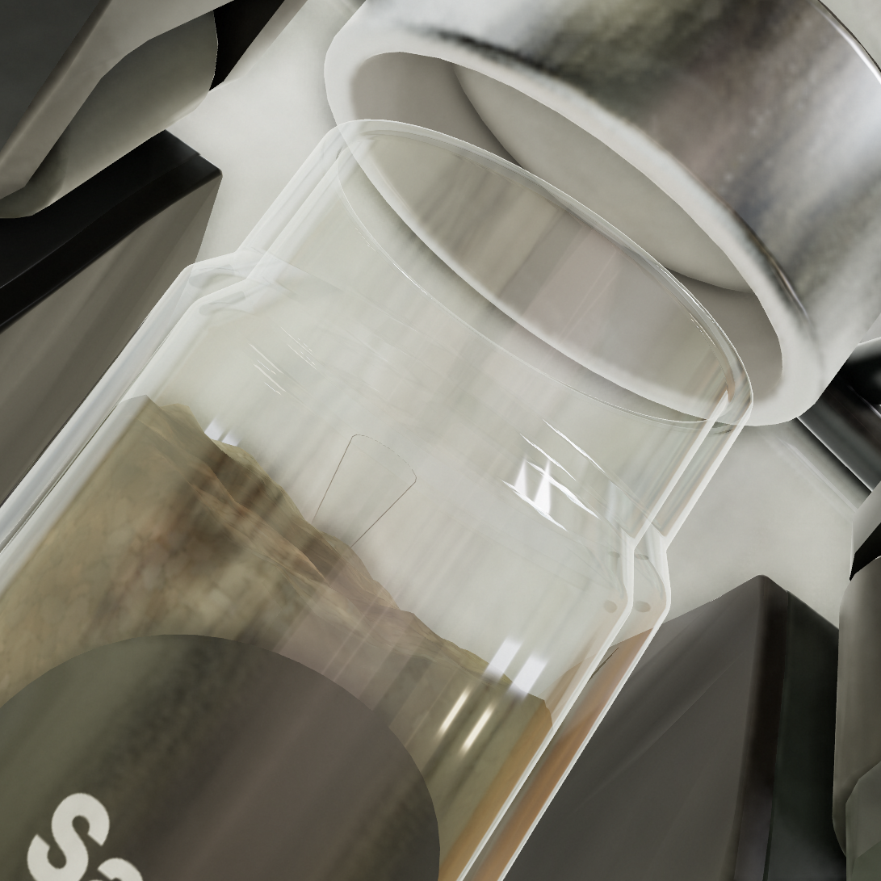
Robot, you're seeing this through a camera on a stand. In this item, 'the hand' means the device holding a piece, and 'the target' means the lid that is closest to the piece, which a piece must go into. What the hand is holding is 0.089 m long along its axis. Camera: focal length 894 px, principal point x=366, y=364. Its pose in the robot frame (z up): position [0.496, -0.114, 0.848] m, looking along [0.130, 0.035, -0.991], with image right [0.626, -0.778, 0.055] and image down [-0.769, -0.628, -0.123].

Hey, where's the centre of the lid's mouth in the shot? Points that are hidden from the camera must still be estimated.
x=540, y=250

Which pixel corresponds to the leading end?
x=520, y=289

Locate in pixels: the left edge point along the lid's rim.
x=343, y=98

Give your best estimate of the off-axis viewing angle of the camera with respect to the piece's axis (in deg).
71.4 deg

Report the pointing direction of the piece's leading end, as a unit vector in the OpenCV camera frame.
[0.58, -0.80, 0.16]

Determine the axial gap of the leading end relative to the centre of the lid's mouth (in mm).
3 mm

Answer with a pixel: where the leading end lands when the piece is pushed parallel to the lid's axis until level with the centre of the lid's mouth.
x=542, y=261

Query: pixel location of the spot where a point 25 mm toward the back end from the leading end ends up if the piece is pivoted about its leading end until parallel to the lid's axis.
x=321, y=538

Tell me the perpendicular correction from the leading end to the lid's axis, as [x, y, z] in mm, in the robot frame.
[0.0, 0.7, 1.7]

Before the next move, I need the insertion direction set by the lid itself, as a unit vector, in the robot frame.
[1.00, 0.00, 0.01]

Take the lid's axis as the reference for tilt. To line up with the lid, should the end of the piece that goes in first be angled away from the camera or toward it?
toward

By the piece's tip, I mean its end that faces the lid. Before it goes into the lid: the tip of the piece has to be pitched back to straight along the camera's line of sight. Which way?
Toward the lens

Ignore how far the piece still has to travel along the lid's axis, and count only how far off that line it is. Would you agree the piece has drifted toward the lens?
No

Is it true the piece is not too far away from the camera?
No
